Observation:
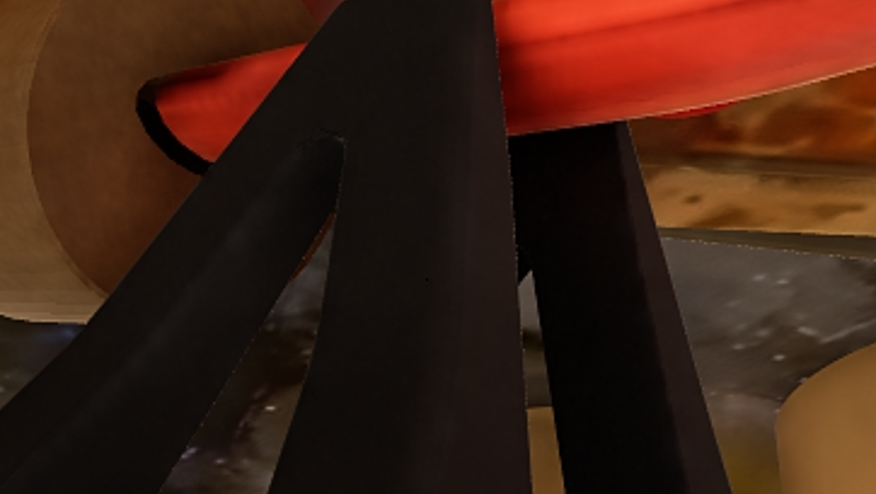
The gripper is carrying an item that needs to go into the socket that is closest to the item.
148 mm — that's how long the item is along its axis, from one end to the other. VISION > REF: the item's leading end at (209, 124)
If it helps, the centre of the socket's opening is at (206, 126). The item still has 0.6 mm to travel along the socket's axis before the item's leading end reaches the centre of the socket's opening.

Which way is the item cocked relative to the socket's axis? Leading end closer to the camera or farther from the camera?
closer
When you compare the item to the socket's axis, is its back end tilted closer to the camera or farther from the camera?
farther
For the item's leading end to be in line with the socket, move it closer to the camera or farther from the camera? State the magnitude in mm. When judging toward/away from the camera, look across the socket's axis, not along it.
0 mm
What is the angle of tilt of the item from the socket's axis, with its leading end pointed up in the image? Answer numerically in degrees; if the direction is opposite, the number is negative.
-1
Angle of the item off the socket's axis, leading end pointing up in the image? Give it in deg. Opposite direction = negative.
-1
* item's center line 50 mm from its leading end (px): (615, 50)
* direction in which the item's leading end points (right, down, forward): [-0.77, 0.18, 0.61]
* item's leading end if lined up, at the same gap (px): (210, 126)
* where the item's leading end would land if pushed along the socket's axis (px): (205, 125)
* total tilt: 3°
